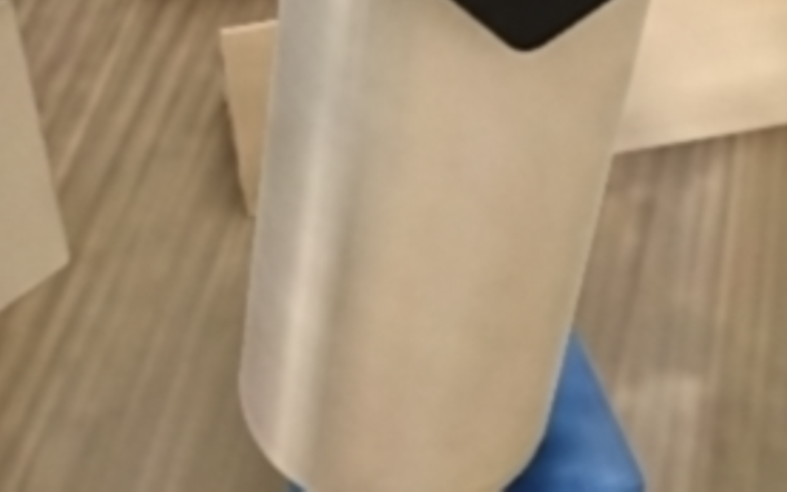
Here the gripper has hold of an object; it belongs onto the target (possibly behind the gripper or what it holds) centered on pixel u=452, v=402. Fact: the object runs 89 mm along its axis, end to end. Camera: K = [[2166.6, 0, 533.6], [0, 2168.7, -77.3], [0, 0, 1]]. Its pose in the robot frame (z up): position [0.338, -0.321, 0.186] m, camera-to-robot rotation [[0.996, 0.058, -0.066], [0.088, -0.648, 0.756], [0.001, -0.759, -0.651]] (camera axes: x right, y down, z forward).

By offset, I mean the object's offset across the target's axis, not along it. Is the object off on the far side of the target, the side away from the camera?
No

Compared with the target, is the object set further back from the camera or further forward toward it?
Further forward

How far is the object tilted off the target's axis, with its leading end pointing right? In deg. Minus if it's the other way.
-9

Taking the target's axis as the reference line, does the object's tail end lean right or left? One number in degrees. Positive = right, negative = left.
9

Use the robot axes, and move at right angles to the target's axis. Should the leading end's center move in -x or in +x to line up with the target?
+x

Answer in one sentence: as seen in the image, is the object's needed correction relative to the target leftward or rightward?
Its needed correction is rightward.

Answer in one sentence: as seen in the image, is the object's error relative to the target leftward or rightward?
Its error is leftward.

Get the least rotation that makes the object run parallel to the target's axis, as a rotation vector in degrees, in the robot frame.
[3, -8, 0]

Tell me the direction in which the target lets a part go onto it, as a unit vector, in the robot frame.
[0.00, 0.00, -1.00]

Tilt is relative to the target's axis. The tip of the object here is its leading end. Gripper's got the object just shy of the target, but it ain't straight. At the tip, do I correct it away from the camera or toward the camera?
Away

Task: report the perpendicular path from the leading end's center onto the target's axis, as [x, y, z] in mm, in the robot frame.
[5.1, 2.0, 0.0]

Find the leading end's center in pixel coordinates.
(395, 388)

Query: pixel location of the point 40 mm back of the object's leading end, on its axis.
(449, 75)

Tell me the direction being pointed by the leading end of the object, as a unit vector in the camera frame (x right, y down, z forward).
[-0.15, 0.78, 0.61]

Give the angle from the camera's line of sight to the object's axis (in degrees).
40 degrees

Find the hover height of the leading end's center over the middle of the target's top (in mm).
4.1 mm
